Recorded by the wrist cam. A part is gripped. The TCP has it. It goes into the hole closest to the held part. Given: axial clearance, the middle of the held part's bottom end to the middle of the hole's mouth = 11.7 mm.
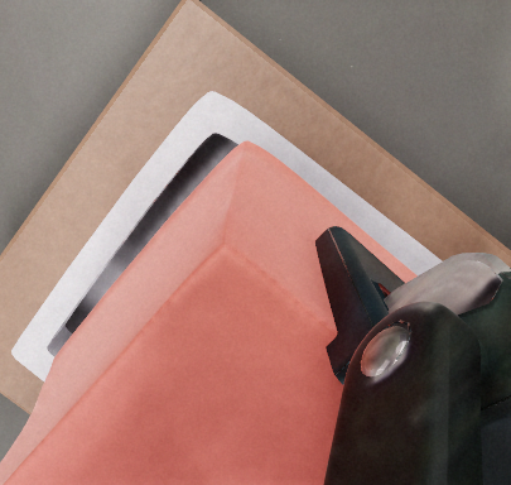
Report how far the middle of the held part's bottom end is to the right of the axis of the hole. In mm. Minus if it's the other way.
4.8
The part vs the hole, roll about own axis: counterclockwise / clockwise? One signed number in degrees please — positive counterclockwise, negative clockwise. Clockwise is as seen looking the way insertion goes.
-3
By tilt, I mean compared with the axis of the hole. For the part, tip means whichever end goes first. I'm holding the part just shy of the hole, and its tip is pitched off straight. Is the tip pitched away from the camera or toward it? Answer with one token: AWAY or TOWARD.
TOWARD
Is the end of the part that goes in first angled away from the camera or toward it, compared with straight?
toward
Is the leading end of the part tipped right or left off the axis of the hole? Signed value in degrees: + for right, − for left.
1
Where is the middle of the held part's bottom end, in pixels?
(253, 344)
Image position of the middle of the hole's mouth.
(232, 325)
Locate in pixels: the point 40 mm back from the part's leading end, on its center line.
(248, 465)
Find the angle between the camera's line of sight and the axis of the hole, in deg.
20°
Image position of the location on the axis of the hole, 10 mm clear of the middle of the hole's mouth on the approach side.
(230, 341)
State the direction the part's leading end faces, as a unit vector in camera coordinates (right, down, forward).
[0.11, -0.29, 0.95]
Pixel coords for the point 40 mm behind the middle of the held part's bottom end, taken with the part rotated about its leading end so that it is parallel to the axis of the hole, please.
(253, 446)
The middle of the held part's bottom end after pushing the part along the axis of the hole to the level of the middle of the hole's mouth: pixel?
(253, 325)
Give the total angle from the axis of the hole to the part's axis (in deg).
5°
